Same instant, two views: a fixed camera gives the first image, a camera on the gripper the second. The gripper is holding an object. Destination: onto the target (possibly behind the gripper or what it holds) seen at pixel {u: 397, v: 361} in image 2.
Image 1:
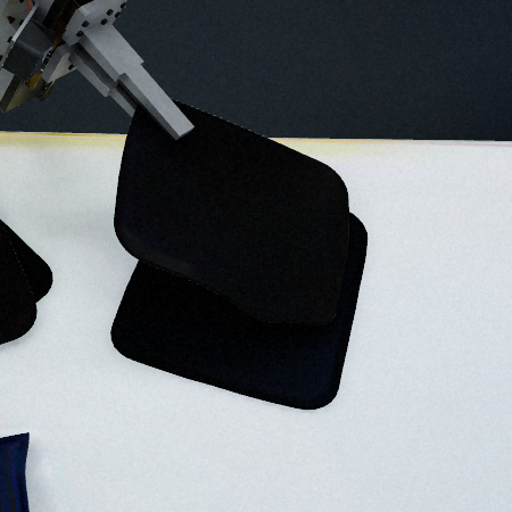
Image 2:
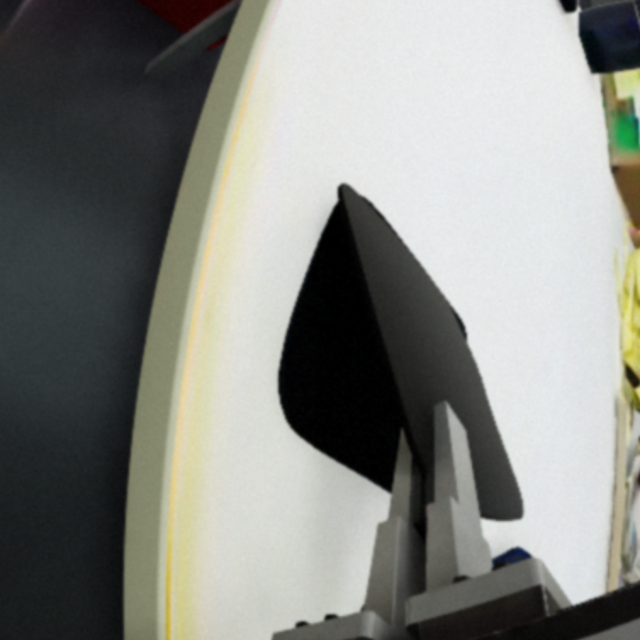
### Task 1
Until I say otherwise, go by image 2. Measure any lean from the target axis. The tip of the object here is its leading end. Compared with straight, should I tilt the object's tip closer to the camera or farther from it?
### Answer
Farther from the camera.
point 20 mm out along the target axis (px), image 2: (434, 359)
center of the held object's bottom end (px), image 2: (439, 363)
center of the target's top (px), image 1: (244, 278)
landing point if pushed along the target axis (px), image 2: (372, 366)
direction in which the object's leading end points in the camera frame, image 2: [-0.86, 0.42, 0.29]
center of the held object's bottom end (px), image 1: (234, 210)
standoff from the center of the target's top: 33.0 mm

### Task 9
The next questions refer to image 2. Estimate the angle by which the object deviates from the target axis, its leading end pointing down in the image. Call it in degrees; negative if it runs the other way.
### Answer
22
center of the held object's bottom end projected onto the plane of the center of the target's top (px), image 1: (230, 250)
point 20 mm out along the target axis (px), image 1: (247, 254)

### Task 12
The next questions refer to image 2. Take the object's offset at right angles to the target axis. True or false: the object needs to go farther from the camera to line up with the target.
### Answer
True

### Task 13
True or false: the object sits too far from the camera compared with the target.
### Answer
False
